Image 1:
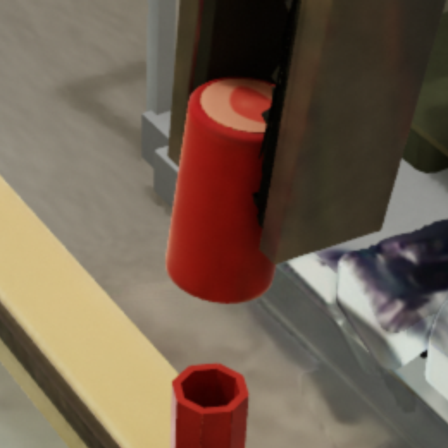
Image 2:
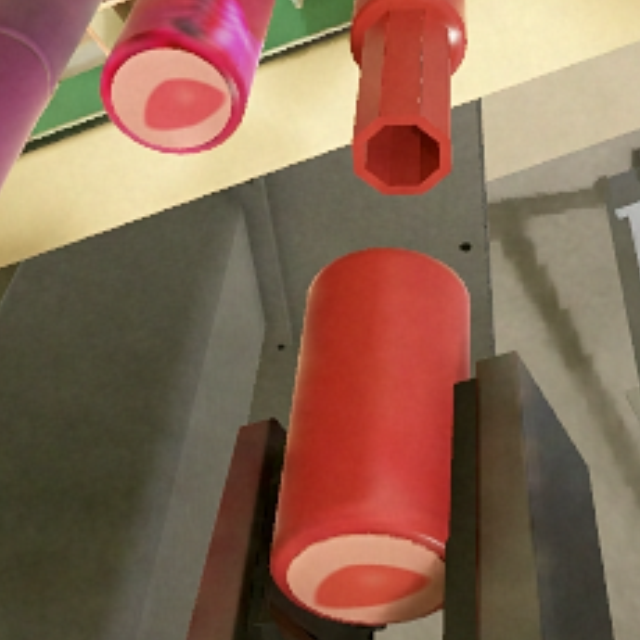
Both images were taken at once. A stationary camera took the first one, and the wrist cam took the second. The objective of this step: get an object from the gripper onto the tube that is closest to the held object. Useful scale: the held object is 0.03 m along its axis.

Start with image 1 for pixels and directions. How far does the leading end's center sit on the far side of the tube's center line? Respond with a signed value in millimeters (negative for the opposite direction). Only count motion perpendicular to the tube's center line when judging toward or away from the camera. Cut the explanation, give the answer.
0

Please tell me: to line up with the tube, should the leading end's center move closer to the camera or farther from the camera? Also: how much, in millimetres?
0 mm

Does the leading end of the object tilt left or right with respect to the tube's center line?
left

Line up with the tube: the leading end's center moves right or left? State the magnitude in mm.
left, 1 mm
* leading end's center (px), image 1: [219, 270]
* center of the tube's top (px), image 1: [210, 387]
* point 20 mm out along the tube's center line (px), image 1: [214, 293]
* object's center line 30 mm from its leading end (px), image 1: [248, 106]
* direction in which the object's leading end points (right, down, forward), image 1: [-0.14, 0.73, 0.67]
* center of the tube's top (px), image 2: [401, 156]
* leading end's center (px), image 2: [389, 301]
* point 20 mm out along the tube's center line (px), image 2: [395, 266]
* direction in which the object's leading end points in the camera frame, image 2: [0.01, -0.60, 0.80]
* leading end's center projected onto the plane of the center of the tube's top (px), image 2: [397, 159]
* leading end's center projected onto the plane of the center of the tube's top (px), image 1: [213, 389]
